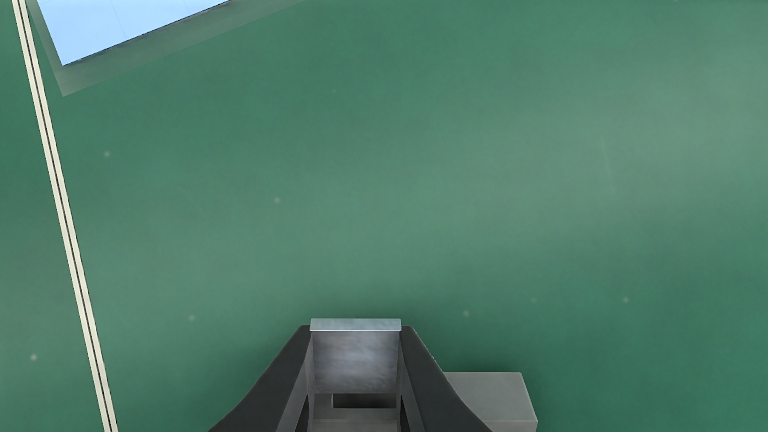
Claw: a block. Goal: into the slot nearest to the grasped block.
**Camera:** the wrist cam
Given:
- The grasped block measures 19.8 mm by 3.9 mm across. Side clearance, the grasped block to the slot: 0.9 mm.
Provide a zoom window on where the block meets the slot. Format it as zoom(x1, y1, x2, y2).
zoom(210, 162, 480, 432)
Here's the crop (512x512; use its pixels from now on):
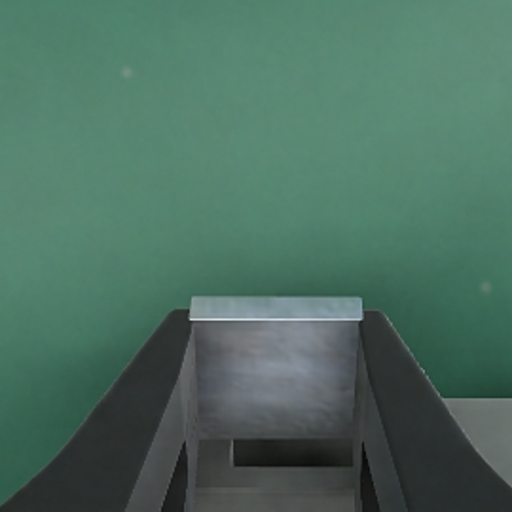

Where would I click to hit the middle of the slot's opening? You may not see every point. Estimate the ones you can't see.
(317, 448)

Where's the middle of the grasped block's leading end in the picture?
(276, 426)

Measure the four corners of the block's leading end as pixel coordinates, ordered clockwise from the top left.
(198, 414), (354, 414), (356, 439), (195, 439)

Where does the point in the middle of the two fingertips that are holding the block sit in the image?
(277, 347)

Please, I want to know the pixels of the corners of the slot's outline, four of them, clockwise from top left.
(232, 430), (402, 430), (406, 467), (228, 467)

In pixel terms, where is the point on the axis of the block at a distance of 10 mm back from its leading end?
(276, 369)

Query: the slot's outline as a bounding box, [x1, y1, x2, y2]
[228, 430, 406, 467]

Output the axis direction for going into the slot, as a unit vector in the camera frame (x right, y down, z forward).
[-0.02, 0.88, 0.47]

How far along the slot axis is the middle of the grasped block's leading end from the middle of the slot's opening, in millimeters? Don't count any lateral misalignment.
1.2 mm

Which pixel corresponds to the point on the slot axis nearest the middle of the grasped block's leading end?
(317, 441)

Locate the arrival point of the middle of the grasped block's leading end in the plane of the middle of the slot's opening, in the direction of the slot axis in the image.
(276, 433)

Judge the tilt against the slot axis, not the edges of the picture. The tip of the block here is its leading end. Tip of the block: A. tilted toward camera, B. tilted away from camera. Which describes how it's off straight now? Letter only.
B

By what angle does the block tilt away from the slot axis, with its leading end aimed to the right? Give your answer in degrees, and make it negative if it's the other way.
-0.5

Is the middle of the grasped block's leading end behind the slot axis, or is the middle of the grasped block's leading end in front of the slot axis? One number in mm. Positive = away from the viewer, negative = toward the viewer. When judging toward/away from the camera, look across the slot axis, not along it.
2.4

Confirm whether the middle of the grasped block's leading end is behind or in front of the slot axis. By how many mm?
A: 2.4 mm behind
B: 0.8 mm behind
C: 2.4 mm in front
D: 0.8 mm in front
A

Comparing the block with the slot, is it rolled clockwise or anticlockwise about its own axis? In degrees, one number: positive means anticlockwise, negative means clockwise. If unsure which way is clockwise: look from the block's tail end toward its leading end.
0.9
